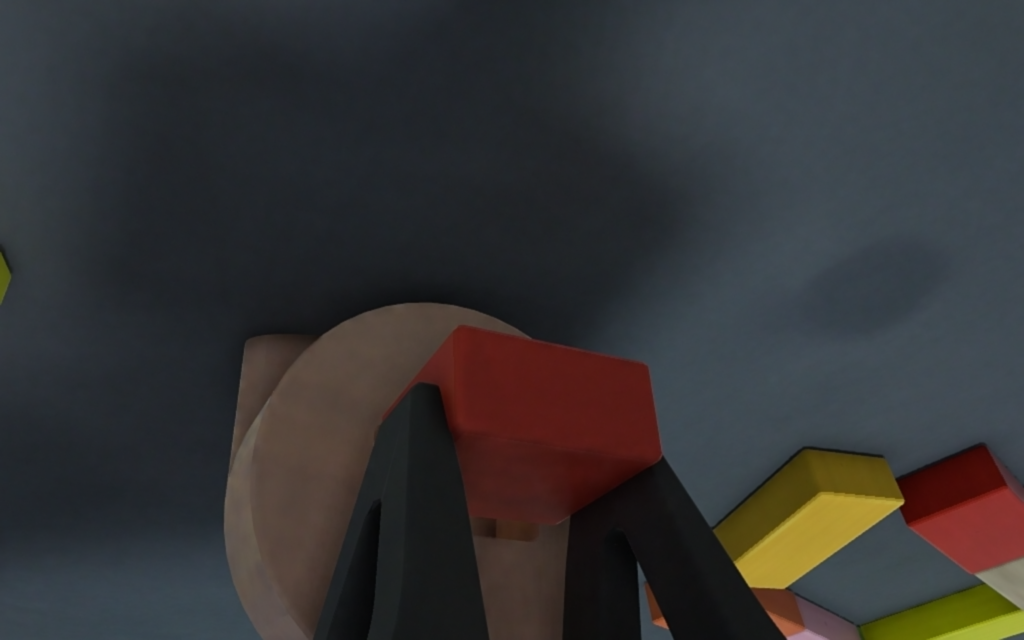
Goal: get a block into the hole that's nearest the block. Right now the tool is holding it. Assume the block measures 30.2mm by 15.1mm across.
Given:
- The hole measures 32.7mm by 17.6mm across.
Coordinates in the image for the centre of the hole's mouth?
(458, 484)
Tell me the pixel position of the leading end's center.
(469, 472)
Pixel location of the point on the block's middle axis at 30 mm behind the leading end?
(563, 391)
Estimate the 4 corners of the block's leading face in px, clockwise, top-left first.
(379, 414), (549, 440), (557, 528), (376, 508)
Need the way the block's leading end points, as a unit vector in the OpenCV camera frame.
[-0.45, 0.49, 0.75]
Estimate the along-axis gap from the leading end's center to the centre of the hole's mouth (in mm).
17.8 mm
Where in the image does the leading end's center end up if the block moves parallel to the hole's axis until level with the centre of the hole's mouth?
(428, 499)
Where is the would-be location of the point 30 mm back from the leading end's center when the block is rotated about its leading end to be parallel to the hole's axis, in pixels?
(565, 411)
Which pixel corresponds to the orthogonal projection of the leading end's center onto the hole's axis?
(502, 456)
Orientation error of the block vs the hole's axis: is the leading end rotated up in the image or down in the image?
Down
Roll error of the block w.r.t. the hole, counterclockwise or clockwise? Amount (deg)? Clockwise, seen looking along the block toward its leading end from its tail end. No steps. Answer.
Counterclockwise, 1.0°
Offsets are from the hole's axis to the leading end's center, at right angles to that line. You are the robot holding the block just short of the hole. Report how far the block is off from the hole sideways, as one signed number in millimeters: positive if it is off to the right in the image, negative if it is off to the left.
-5.7 mm
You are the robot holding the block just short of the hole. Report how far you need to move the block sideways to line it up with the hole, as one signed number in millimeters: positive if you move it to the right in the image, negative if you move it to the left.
+5.7 mm
